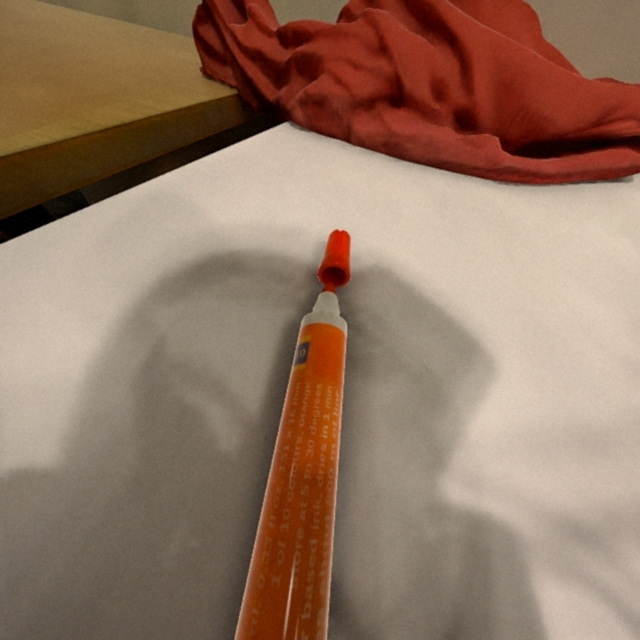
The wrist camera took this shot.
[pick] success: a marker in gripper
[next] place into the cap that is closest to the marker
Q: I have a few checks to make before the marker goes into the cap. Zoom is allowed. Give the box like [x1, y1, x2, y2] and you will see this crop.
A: [290, 230, 400, 340]
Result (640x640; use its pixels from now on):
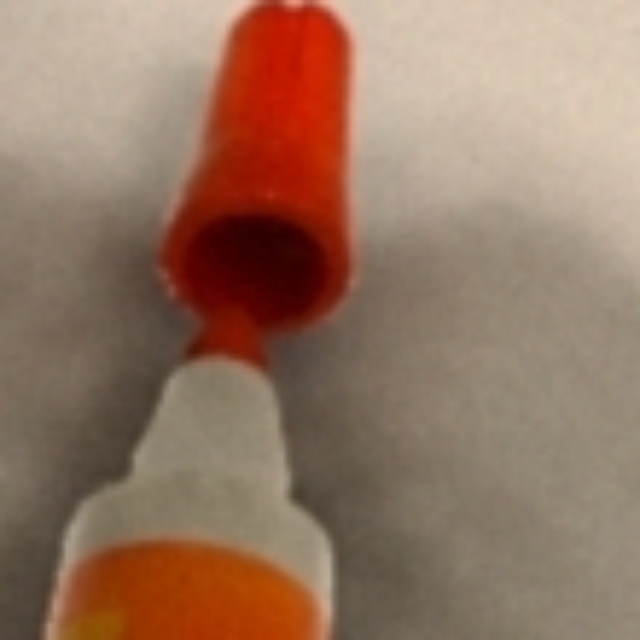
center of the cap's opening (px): [255, 271]
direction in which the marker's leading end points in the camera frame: [0.12, -0.80, 0.59]
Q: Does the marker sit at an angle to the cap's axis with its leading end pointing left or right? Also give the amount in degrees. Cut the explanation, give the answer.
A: 1° left
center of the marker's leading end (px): [233, 307]
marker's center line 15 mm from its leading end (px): [212, 467]
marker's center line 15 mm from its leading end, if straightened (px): [207, 470]
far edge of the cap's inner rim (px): [247, 322]
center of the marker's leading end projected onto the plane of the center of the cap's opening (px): [242, 254]
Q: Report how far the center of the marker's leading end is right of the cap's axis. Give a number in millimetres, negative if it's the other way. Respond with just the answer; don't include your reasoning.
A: -1
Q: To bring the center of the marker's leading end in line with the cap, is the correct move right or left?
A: right
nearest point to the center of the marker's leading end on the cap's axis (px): [247, 323]
